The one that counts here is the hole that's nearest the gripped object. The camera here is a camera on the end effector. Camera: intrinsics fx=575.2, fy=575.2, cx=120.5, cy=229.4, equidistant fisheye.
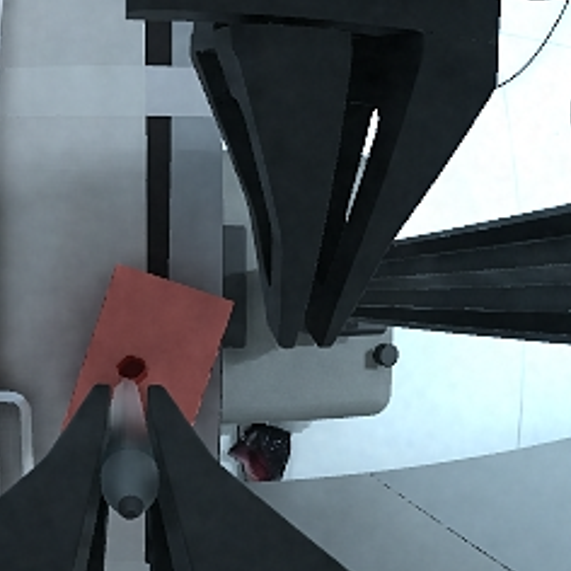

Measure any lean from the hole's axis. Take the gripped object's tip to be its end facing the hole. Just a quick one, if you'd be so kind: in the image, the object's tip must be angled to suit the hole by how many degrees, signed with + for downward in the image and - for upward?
-4°
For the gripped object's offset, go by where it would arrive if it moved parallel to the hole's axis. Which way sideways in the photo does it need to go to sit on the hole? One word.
right
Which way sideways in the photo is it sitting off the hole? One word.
left
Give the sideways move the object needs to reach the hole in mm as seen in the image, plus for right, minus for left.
+2.0 mm
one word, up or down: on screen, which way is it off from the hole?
down
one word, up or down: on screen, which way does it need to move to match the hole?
up
